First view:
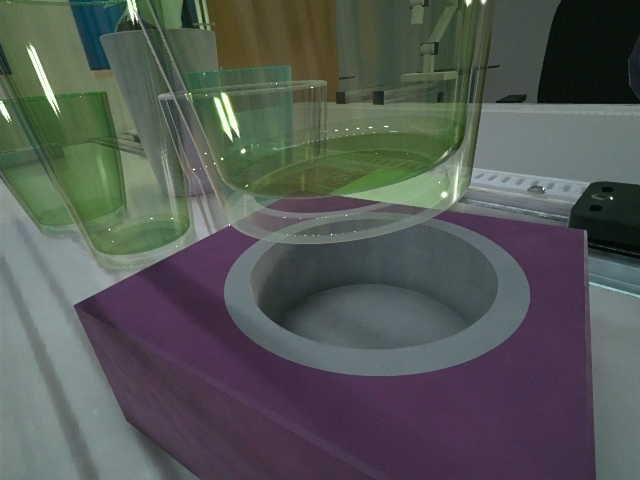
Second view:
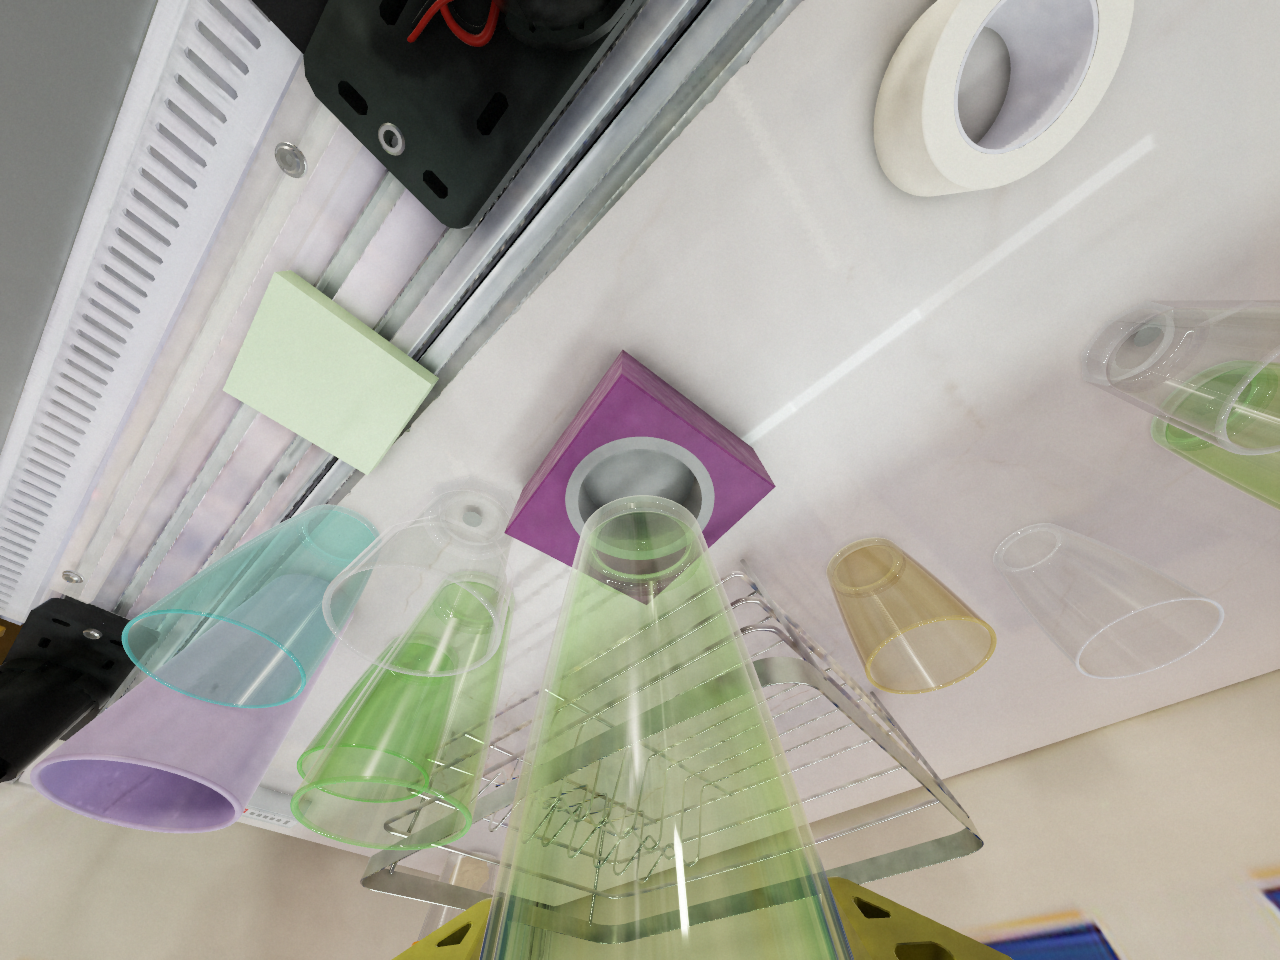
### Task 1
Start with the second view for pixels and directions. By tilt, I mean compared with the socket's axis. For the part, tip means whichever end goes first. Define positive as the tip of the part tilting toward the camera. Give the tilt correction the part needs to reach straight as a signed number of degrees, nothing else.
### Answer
-5.3
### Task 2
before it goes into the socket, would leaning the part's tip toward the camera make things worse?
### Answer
yes
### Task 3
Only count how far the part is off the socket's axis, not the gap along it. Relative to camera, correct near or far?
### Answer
Near
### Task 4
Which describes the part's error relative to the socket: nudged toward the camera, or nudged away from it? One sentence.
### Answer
It's nudged away from the camera.
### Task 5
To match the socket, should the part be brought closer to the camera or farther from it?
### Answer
Closer
